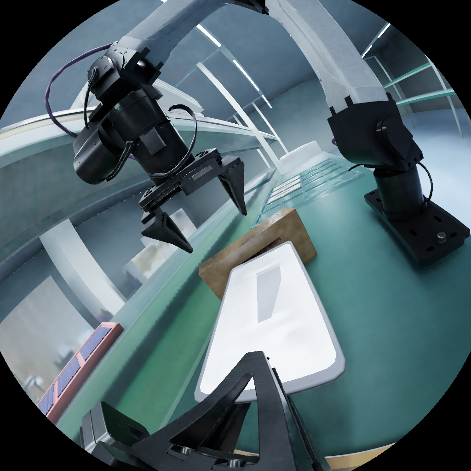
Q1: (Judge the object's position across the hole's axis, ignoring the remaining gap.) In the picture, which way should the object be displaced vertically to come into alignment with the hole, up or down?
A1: Down
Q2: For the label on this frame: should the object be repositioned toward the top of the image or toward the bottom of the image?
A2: Bottom
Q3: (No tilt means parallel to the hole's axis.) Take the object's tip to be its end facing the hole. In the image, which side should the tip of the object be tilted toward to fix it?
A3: Left
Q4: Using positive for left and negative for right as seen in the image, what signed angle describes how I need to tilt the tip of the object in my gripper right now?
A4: 16.1°
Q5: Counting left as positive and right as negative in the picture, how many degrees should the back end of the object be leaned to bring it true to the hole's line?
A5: -16.1°
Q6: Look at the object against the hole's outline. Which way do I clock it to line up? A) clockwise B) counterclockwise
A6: B
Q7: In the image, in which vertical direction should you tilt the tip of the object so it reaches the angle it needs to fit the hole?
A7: Down
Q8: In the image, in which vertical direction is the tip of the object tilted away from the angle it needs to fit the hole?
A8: Up
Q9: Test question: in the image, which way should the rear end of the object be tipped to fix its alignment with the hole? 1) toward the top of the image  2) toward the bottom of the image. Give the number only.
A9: 1
